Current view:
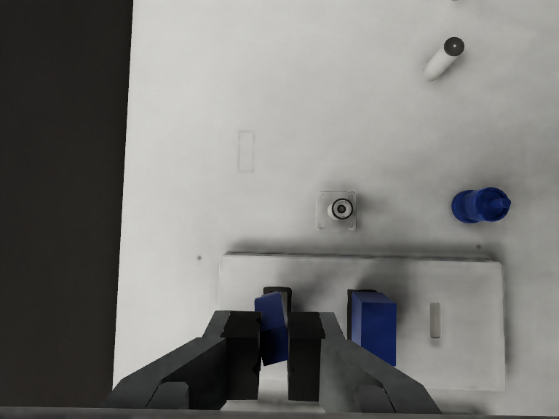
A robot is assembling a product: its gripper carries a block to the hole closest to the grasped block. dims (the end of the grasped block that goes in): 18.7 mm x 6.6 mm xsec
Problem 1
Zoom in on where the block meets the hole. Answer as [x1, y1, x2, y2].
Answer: [230, 260, 340, 370]
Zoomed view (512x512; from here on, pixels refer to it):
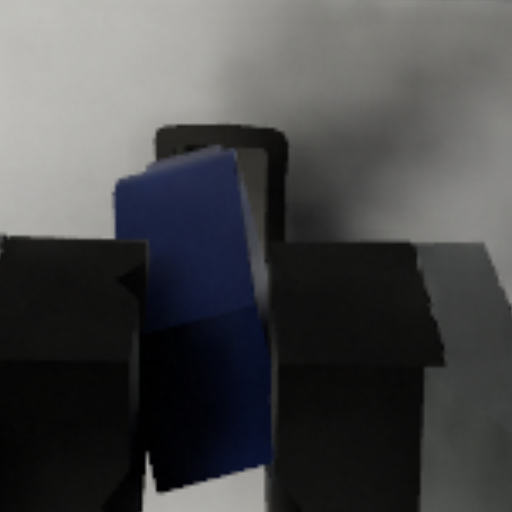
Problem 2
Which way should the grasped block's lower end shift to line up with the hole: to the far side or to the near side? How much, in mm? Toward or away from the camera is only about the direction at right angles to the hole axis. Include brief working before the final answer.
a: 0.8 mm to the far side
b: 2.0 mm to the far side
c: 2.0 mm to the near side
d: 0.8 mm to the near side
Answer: Leading end at (211, 261), hole at (218, 260)
Gap along the axis ≈ 6.7 mm
Pushed straight in, it lands at (217, 237)
Its miss has a component of 22.7 px to the near side
Scale that way ≈ 11.22 px/mm
Offset = 22.7 / 11.22 = 2.0 mm
So: b
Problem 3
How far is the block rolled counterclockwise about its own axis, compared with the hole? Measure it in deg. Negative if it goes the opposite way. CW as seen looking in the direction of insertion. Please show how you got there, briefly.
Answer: Across its leading end, its midline runs from (174, 271) to (249, 251)
Matched to the hole, that would run from (172, 260) to (250, 262)
So it's rolled about 16° counterclockwise
So: +16
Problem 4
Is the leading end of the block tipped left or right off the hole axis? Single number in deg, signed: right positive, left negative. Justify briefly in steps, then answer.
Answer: Leading end at (211, 261)
20 mm back along its center line: (208, 355)
If it were straight, that would be at (190, 357)
The difference has a component of 17.3 px right
At about 14.53 px/mm, that's 17.3 / 14.53 = 1.2 mm
Its tail end leans asin(1.2 / 20) = 3° that way, so its leading end points left
So: -3
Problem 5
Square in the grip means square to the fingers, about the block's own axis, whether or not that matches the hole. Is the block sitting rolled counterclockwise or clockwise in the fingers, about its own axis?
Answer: Counterclockwise
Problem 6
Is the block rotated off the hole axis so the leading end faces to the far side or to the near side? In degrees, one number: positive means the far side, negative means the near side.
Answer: +1
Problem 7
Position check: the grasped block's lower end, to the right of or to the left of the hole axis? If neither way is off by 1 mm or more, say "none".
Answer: none
